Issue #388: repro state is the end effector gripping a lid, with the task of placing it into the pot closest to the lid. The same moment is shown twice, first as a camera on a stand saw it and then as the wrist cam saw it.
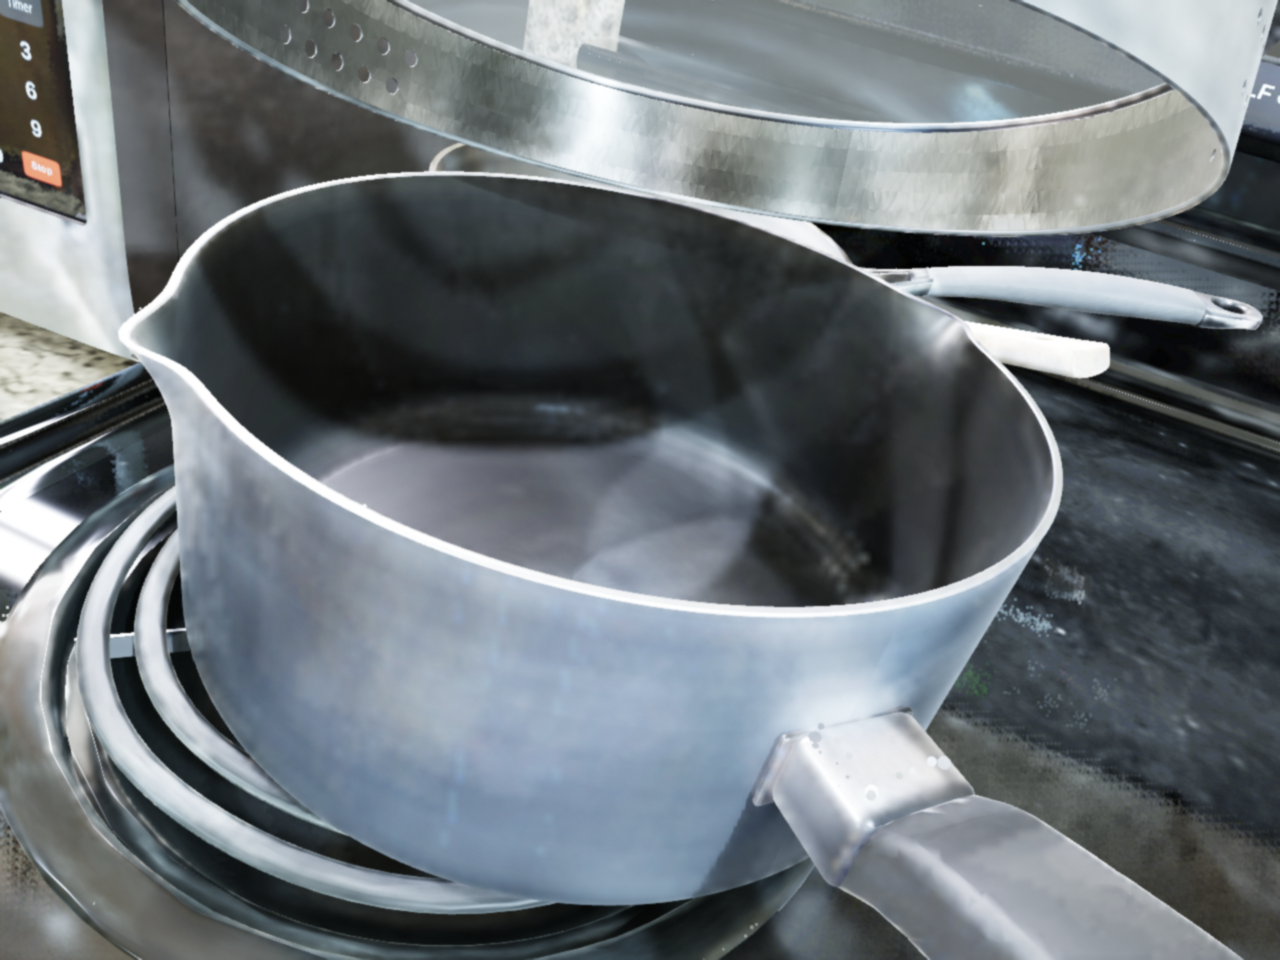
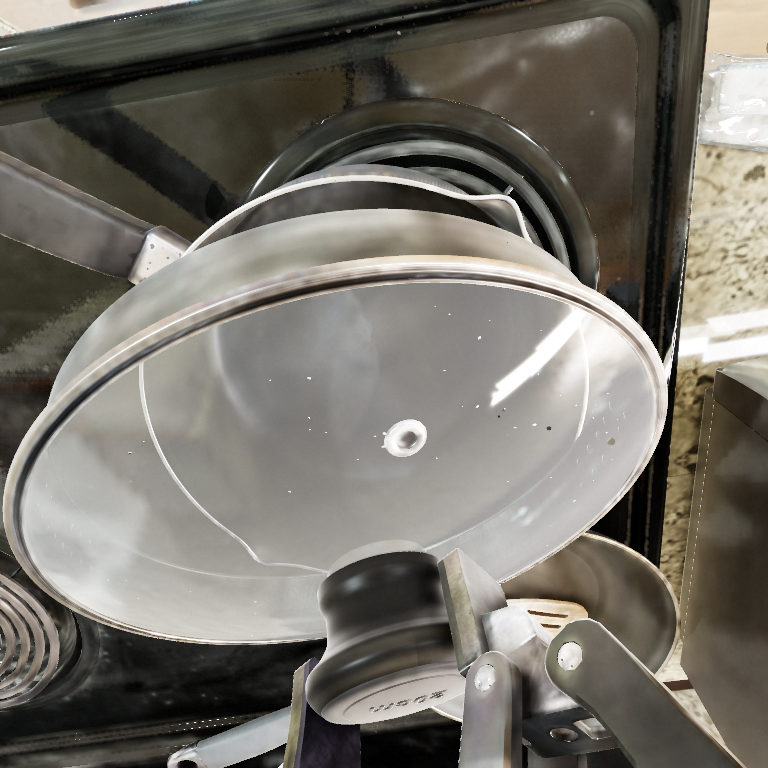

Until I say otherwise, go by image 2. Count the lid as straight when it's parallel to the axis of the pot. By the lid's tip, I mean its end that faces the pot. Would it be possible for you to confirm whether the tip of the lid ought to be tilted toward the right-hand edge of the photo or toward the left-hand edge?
It ought to be tilted toward the right-hand edge.
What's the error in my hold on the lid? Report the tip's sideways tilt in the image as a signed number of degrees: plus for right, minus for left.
-13°
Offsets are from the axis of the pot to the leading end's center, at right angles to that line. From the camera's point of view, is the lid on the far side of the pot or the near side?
The near side
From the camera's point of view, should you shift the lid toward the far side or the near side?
The far side
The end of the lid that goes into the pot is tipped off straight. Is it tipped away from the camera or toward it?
toward
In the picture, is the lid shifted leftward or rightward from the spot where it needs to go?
It's shifted leftward.
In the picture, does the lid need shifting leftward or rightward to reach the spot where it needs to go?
It needs shifting rightward.
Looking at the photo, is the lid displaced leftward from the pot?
Yes
